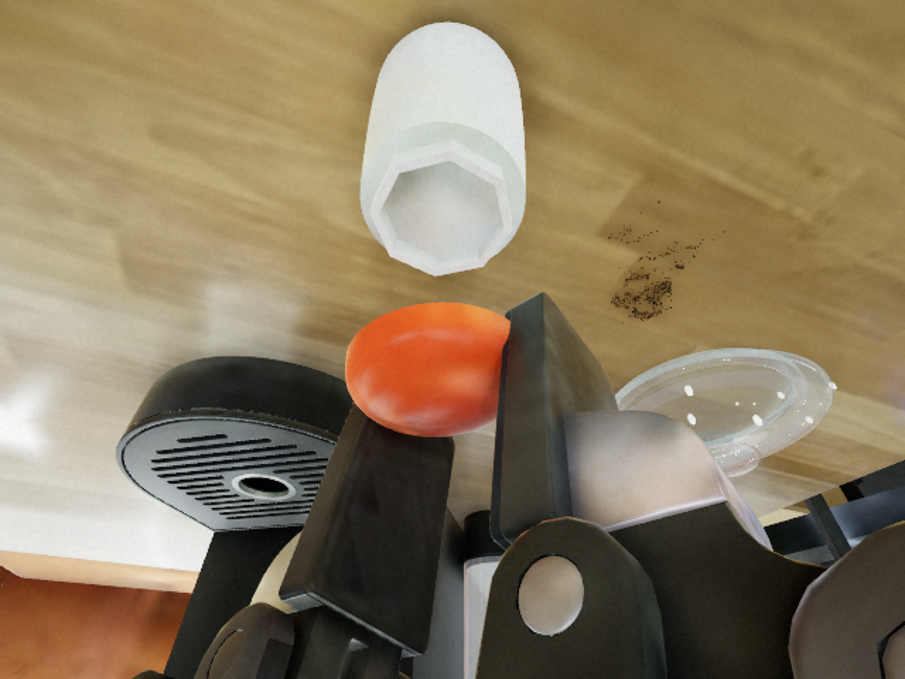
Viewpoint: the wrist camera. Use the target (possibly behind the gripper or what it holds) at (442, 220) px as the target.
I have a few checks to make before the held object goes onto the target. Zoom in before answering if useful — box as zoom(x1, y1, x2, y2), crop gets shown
zoom(230, 0, 710, 480)
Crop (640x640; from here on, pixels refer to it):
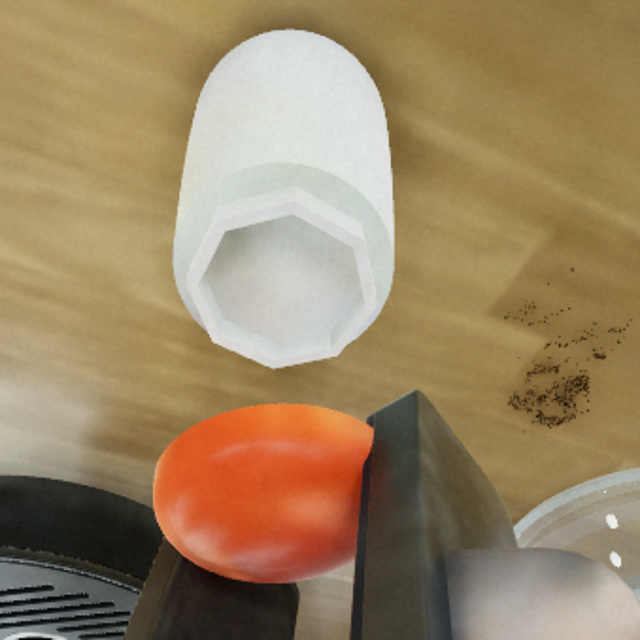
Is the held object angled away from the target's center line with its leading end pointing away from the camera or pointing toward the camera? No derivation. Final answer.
toward
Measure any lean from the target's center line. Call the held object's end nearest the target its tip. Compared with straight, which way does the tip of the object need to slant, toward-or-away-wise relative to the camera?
Away from the camera
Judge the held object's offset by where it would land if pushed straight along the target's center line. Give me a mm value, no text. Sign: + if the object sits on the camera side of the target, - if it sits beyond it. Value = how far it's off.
-14.6
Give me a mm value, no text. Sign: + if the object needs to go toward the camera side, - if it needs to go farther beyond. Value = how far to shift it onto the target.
14.6
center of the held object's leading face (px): [277, 482]
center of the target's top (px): [282, 294]
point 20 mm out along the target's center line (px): [276, 405]
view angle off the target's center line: 33°
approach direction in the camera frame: [0.01, -0.74, 0.67]
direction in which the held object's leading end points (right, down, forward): [-0.07, -0.79, 0.61]
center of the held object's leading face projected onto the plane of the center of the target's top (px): [281, 383]
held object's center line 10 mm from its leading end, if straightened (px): [273, 552]
